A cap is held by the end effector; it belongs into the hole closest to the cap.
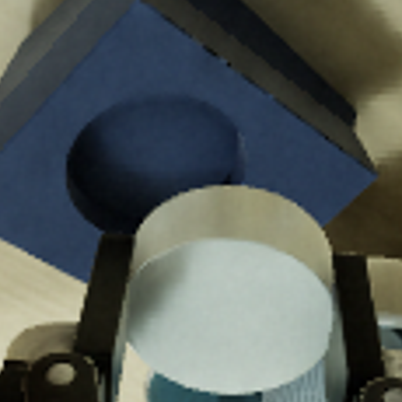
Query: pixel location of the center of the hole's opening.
(157, 171)

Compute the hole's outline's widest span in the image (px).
183

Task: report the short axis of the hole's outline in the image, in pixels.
146

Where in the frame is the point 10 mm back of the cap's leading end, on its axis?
(229, 298)

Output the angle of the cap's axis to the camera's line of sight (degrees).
42

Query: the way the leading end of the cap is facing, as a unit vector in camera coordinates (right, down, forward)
[0.04, -0.54, 0.84]

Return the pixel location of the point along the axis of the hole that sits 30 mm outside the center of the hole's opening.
(173, 251)

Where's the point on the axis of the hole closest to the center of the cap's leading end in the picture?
(177, 269)

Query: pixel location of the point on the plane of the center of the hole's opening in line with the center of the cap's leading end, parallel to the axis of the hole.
(204, 169)

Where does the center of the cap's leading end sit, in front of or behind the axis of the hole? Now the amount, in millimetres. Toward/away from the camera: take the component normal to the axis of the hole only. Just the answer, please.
2.8 mm behind

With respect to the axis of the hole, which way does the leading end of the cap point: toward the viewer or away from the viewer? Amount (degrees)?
3° away

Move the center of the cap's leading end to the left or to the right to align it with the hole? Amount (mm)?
11.4 mm left
